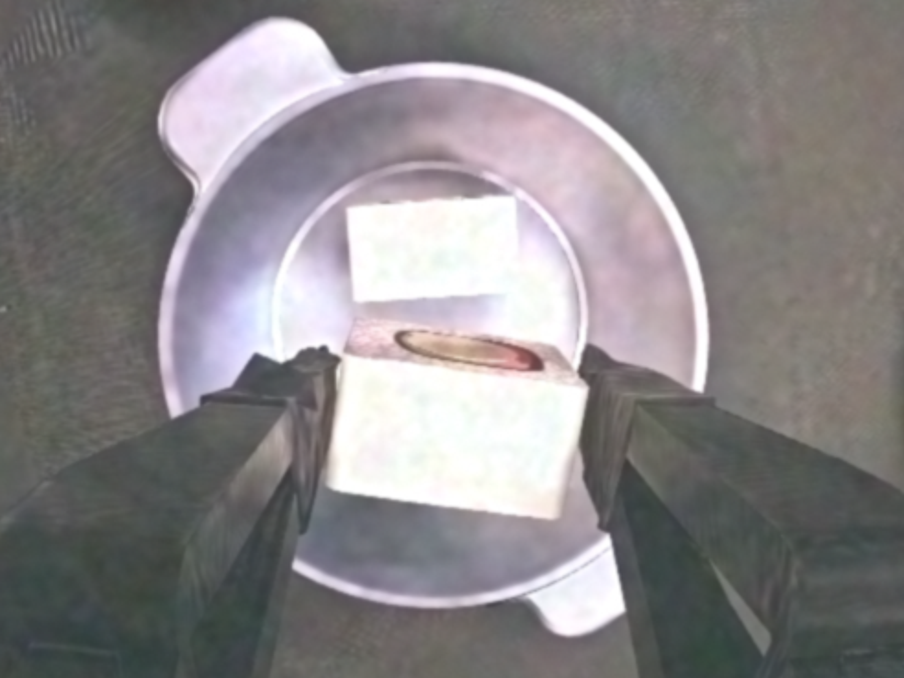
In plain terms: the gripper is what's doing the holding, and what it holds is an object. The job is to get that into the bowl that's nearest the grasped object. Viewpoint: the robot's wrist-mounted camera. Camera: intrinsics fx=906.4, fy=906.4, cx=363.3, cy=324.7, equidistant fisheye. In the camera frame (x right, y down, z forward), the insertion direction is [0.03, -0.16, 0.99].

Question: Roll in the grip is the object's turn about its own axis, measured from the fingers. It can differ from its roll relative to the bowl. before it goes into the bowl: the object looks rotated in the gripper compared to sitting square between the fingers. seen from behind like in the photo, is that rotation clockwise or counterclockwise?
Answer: clockwise
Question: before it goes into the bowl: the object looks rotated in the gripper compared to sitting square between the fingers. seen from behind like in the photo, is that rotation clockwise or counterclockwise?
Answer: clockwise
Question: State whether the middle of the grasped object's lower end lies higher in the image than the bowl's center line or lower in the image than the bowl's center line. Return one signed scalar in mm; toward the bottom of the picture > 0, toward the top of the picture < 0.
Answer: +2
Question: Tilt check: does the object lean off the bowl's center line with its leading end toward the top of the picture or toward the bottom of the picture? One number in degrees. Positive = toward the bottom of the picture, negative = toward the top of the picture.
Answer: -0.1
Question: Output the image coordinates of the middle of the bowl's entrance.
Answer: (439, 351)
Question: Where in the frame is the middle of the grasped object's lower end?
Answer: (447, 385)
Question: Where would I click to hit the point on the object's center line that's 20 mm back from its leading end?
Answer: (454, 412)
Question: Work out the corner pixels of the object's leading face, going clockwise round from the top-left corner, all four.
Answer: (356, 315), (553, 343), (533, 451), (341, 425)
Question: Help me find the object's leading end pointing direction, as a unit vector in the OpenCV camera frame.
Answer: [0.03, -0.16, 0.99]
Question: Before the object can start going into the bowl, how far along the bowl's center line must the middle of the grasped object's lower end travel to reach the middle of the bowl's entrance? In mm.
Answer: Hard to tell from nearly end-on: roughly 5 to 24 mm. A side view would settle it.
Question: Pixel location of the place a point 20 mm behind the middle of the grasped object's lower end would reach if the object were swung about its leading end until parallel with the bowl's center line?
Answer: (454, 412)
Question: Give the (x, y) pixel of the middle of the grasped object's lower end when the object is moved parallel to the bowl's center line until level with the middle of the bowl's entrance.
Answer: (441, 361)
